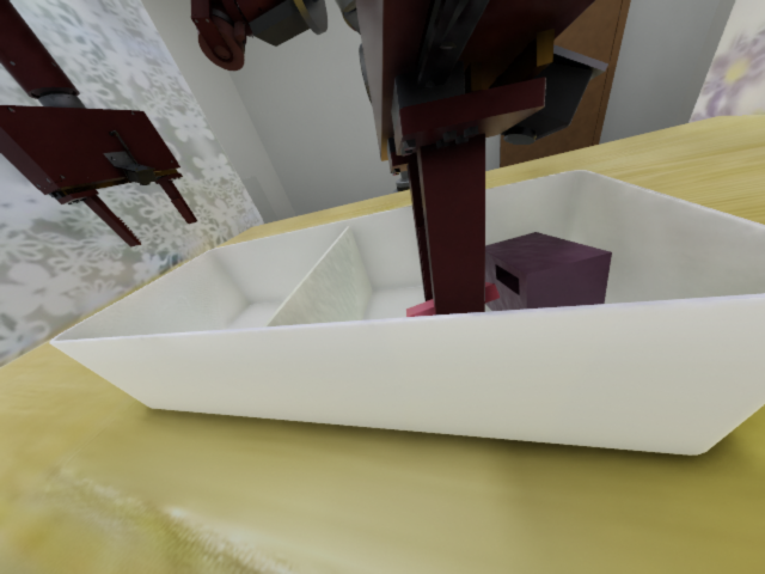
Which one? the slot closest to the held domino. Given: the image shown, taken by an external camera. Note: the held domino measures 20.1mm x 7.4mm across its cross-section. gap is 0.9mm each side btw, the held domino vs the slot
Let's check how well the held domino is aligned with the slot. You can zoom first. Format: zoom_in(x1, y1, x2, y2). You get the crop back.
zoom_in(350, 230, 530, 410)
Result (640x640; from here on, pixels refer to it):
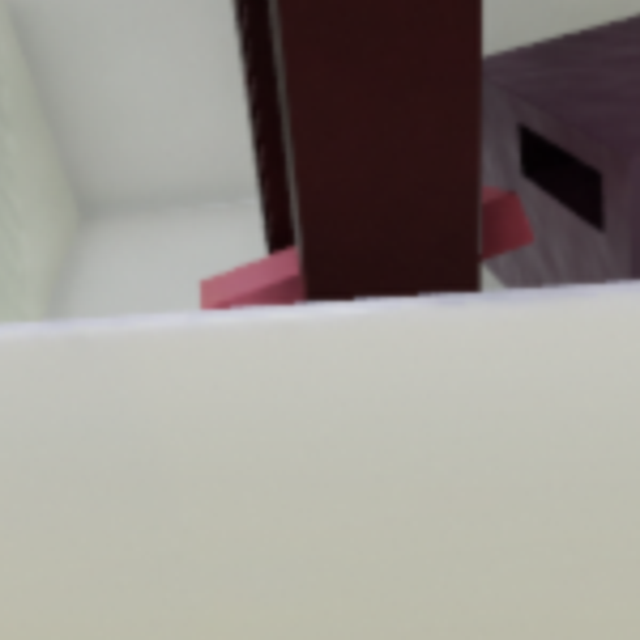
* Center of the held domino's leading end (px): x=498, y=208
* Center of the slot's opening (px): x=557, y=174
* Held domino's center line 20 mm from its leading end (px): x=366, y=257
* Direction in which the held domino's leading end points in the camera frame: [0.92, -0.37, -0.12]
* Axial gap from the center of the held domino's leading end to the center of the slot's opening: 9 mm
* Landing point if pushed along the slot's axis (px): x=559, y=193
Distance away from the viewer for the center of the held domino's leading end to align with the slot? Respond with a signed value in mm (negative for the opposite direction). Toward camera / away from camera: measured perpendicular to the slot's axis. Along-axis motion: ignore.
-1
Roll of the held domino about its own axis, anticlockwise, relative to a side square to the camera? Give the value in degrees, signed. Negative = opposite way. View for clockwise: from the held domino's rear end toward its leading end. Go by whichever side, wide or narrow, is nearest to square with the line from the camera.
-13
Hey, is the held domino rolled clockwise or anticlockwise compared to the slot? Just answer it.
Anticlockwise
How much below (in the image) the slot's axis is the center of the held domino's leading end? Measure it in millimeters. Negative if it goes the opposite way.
3
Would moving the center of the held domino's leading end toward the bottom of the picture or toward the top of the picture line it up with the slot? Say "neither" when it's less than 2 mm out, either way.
Up
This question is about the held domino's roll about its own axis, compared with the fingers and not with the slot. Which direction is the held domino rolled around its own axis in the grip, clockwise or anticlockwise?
Anticlockwise
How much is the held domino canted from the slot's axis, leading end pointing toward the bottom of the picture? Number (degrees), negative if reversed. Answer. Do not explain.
-6
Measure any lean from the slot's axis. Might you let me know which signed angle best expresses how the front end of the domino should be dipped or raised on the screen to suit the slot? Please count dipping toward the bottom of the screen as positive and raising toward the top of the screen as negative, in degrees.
+6°
